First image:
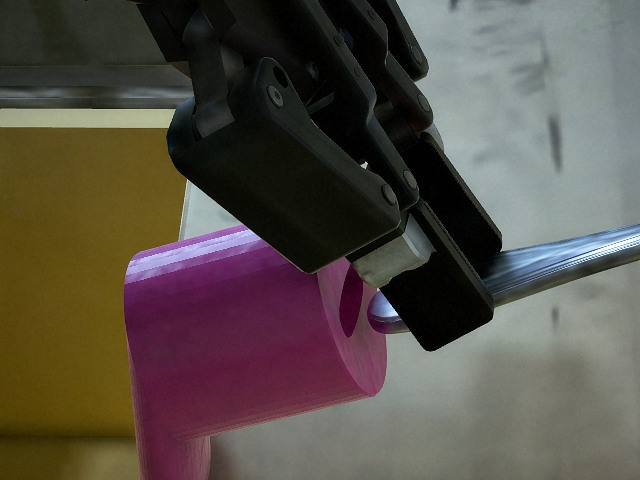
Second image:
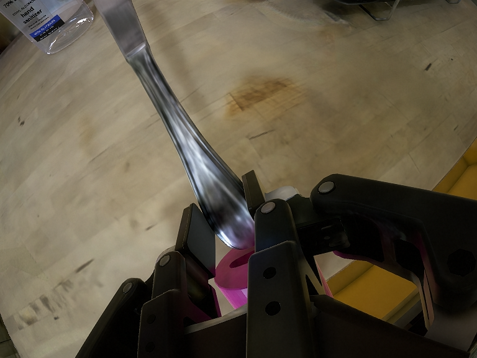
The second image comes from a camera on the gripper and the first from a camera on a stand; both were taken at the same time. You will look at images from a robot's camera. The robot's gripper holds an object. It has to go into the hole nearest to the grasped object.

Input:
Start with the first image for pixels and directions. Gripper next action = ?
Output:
Move the object 4.9 mm toward the top of the picture and 3.6 mm toward the viewer. Then guide it straight in.
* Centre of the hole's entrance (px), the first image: (351, 298)
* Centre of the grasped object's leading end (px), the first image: (367, 314)
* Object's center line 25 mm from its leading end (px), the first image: (457, 290)
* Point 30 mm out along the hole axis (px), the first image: (459, 270)
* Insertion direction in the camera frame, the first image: [-0.93, 0.24, 0.29]
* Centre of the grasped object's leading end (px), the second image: (252, 246)
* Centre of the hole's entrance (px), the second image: (256, 254)
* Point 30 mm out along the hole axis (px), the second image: (227, 206)
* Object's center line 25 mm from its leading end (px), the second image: (229, 208)
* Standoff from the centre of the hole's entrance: 2.2 mm
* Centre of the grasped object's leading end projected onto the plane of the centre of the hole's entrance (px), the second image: (254, 249)
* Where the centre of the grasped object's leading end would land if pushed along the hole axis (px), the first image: (359, 316)
